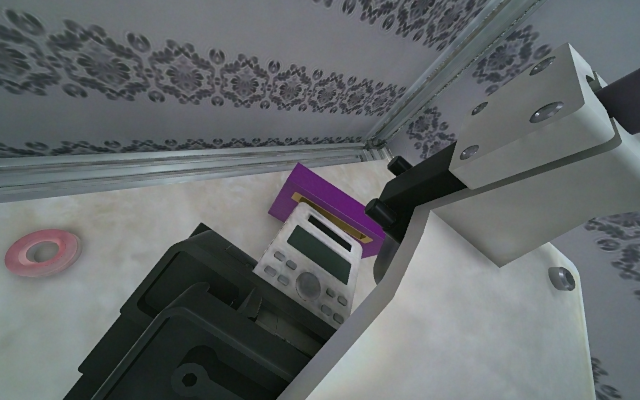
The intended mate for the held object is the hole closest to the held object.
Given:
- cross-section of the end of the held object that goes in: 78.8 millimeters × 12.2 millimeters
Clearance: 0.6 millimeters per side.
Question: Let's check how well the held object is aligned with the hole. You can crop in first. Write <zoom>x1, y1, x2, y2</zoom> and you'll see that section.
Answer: <zoom>250, 160, 430, 340</zoom>
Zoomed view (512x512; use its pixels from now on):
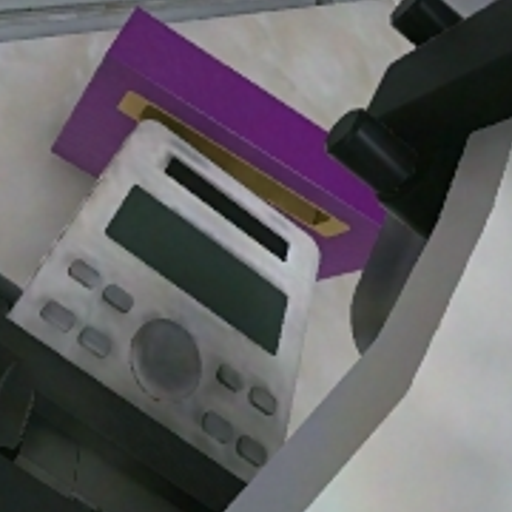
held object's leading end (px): (227, 188)
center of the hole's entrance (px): (235, 168)
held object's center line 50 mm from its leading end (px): (182, 298)
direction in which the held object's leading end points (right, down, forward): [0.30, -0.52, 0.80]
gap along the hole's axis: 8 mm
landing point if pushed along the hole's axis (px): (235, 169)
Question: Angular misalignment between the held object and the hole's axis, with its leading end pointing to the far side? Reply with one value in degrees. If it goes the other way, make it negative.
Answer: 20
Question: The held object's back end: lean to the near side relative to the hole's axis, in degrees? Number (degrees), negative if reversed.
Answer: 20
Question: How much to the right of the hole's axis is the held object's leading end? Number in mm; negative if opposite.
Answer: 0
